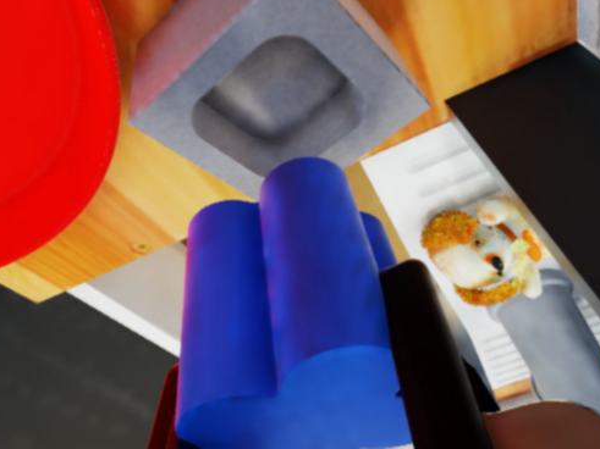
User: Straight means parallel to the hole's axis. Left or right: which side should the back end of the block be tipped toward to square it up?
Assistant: Right

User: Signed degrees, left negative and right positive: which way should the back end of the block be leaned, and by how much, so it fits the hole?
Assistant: +2°

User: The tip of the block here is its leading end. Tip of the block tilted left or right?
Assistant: Right

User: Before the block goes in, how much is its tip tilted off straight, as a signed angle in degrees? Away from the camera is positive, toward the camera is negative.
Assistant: +6°

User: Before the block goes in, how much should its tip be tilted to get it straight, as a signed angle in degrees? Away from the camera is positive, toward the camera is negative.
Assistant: -6°

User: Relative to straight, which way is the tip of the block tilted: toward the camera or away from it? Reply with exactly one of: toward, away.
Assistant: away

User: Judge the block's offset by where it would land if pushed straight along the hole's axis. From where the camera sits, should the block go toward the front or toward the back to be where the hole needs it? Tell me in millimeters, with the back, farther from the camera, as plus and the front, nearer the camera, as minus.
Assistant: -9 mm

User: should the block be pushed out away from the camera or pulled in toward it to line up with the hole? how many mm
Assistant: pulled in toward the camera, 9 mm

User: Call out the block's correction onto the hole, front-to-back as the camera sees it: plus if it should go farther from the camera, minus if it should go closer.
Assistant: -9 mm

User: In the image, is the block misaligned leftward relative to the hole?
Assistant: Yes

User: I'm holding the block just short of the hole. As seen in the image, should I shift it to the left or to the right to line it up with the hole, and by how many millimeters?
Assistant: To the right, 4 mm

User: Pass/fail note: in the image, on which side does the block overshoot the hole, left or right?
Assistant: Left

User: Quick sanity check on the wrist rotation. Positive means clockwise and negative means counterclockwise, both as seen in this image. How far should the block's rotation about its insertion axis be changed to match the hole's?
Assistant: -10°

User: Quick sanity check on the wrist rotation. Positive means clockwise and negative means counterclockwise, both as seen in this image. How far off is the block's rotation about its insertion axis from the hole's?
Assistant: 10°
